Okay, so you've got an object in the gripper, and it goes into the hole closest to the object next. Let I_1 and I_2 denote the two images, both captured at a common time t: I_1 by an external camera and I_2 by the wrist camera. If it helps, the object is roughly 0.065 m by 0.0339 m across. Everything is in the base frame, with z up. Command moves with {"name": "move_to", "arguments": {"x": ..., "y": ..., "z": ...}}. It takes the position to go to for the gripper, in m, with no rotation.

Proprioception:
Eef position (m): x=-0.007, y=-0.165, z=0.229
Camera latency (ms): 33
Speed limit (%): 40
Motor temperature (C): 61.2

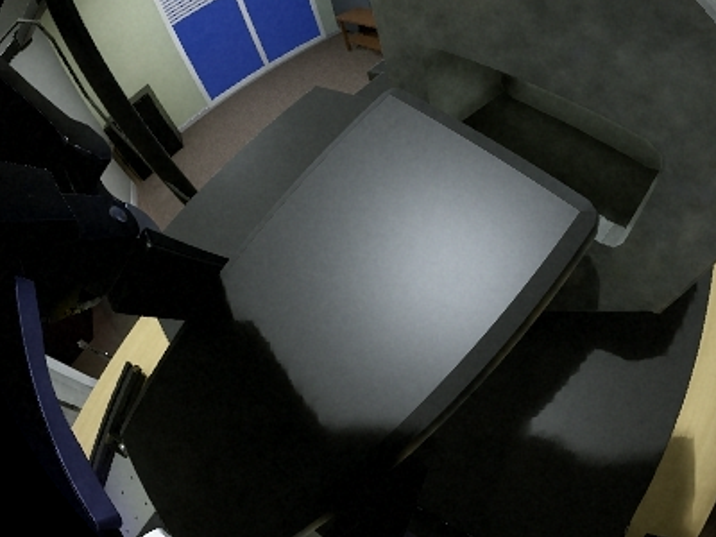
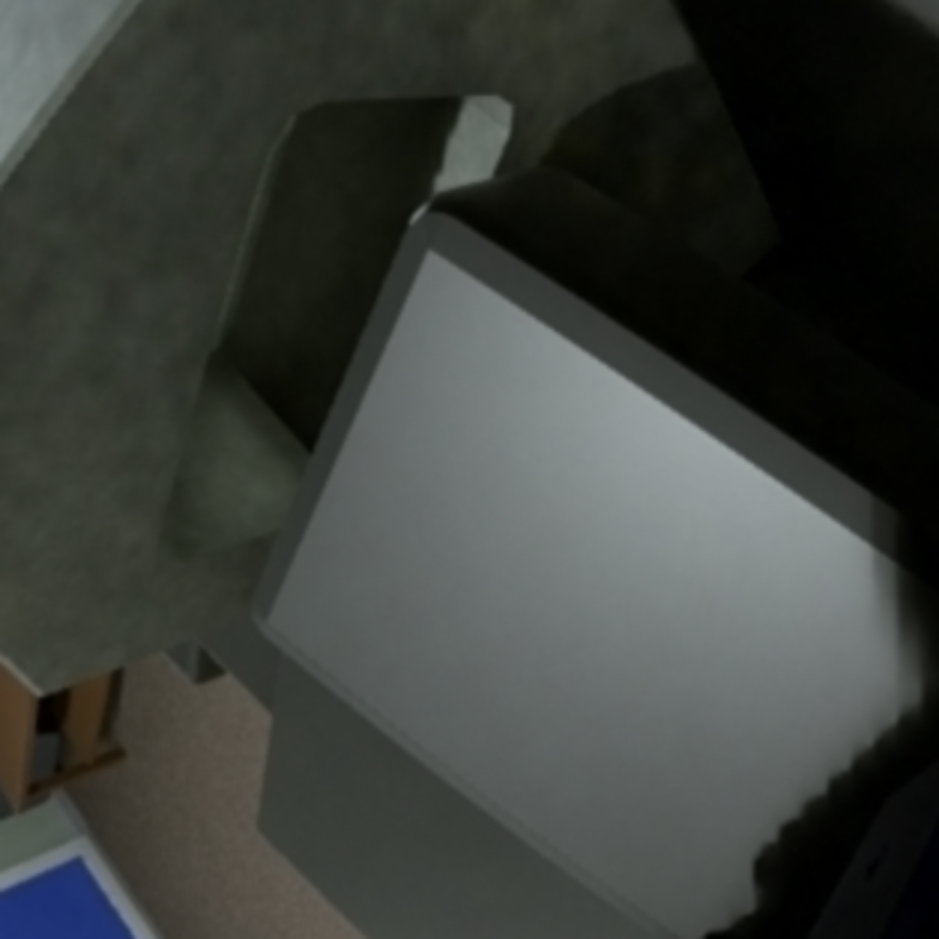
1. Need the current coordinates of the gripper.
x=-0.007, y=-0.165, z=0.229
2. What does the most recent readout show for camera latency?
33 ms
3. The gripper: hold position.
{"name": "move_to", "arguments": {"x": -0.007, "y": -0.165, "z": 0.229}}
